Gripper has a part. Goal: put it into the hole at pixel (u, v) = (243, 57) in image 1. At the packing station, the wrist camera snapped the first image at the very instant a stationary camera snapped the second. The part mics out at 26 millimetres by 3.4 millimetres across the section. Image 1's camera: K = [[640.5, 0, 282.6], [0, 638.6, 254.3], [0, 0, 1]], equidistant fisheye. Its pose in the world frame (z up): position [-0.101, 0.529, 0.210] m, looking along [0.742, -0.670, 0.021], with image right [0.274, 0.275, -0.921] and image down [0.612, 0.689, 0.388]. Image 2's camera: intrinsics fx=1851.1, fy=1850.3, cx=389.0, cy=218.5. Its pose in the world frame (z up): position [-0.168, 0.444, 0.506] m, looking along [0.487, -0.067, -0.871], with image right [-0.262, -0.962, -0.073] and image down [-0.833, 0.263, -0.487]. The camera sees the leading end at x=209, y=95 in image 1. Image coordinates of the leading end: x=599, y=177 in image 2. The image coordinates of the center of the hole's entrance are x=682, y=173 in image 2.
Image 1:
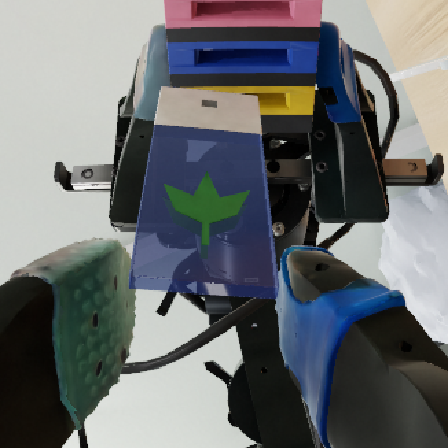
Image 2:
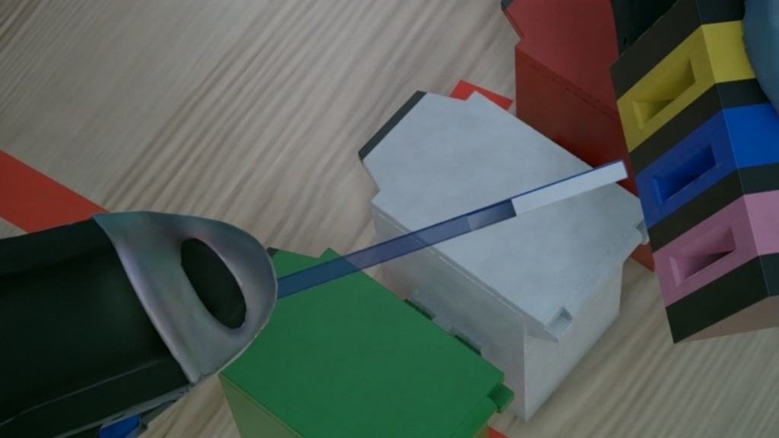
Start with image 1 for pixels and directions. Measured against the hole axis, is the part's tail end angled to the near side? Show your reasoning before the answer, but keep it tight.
If it were straight, the part would be seen about 36° from end-on
It's seen about 25° from end-on
Its tail end leans 36 - 25 = 11° to the near side, so its leading end points to the far side
Answer: Yes
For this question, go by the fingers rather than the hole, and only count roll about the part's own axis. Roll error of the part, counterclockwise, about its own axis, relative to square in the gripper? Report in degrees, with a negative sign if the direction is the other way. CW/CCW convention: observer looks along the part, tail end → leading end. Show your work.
Across its leading end, its midline runs from x=160, y=91 to x=257, y=100
Square in the fingers, that would run from x=160, y=97 to x=257, y=94
So it's rolled about 8° clockwise
Answer: -8
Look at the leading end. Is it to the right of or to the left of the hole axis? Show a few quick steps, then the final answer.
Leading end at x=209, y=95, hole at x=243, y=57
Gap along the axis ≈ 20.6 mm
Pushed straight in, it lands at x=212, y=55
Its miss has a component of 30.6 px left
Scale that way ≈ 3.42 px/mm
Offset = 30.6 / 3.42 = 8.9 mm
Answer: Left
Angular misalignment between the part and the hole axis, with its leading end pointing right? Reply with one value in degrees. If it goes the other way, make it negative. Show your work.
Leading end at x=209, y=95
50 mm back along its center line: x=205, y=201
If it were straight, that would be at x=199, y=234
The difference has a component of 6.1 px right
At about 4.83 px/mm, that's 6.1 / 4.83 = 1.3 mm
Its tail end leans asin(1.3 / 50) = 1° that way, so its leading end points left
Answer: -1
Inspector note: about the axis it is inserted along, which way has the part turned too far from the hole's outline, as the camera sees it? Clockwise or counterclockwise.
clockwise
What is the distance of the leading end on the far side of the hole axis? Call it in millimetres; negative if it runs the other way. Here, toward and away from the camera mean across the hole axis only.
-0.1
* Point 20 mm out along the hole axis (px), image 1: x=242, y=96
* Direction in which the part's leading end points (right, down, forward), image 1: [-0.08, -0.64, 0.77]
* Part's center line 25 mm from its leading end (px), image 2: x=475, y=220
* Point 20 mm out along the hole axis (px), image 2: x=584, y=187
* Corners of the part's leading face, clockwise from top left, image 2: x=571, y=178, x=623, y=158, x=629, y=176, x=577, y=195
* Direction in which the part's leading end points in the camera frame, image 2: [0.91, -0.31, 0.28]
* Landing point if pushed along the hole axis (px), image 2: x=702, y=163
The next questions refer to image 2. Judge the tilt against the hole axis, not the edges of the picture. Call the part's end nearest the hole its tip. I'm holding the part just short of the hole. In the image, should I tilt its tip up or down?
Down
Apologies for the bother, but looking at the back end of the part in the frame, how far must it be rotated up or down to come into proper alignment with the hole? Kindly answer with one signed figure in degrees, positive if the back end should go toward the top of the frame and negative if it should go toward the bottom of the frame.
+10°
